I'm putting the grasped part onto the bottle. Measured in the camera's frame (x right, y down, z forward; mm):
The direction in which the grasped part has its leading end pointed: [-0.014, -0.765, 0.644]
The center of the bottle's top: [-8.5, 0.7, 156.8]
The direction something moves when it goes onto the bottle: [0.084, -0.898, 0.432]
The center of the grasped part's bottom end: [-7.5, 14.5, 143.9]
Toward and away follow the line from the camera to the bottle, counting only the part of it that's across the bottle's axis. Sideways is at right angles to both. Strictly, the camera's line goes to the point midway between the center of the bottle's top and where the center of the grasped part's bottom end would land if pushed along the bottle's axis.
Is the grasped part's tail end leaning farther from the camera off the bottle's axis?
no
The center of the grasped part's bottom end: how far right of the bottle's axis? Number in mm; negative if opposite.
2
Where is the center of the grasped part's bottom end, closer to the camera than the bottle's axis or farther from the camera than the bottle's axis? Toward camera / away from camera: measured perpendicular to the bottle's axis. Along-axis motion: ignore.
closer
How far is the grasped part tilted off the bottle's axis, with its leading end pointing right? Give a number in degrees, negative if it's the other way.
-4
